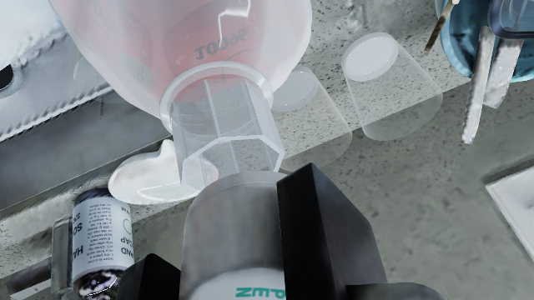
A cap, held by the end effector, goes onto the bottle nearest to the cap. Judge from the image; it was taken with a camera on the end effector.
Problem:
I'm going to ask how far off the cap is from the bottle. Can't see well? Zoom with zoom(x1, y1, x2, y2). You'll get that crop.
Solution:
zoom(90, 0, 390, 300)
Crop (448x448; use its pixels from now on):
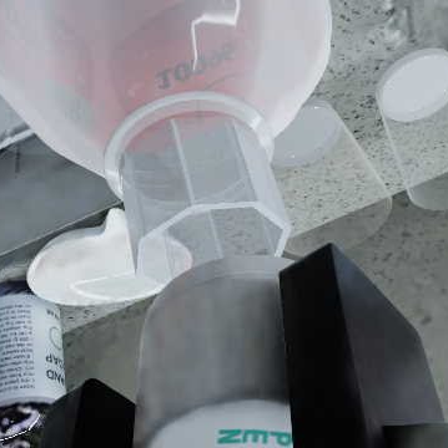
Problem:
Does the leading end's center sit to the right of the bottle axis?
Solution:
Yes
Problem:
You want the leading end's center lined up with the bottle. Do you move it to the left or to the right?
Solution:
Left
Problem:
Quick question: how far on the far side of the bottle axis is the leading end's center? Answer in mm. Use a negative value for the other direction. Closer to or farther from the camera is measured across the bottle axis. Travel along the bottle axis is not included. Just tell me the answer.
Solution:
-4
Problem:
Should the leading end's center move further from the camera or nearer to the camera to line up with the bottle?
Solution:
Further
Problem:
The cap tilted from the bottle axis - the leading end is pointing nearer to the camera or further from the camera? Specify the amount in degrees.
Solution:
20° further
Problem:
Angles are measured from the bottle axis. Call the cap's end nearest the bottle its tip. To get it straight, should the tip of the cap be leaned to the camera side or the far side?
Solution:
Lean it 20° to the camera side.
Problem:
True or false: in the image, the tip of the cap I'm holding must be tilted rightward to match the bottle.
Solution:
False
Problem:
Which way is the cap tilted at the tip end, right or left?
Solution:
Right
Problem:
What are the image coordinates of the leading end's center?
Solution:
[254, 340]
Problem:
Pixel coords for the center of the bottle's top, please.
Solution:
[213, 252]
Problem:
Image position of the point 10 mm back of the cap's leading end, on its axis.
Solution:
[253, 392]
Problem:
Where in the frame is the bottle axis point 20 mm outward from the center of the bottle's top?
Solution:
[240, 355]
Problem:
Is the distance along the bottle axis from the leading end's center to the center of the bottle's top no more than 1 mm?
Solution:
No
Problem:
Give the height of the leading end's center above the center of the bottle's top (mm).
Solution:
20
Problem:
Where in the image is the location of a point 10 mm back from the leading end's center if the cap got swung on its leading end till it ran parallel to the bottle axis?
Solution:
[271, 402]
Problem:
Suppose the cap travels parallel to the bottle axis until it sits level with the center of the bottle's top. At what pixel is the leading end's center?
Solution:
[225, 234]
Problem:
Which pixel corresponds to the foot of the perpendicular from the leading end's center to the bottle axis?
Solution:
[240, 357]
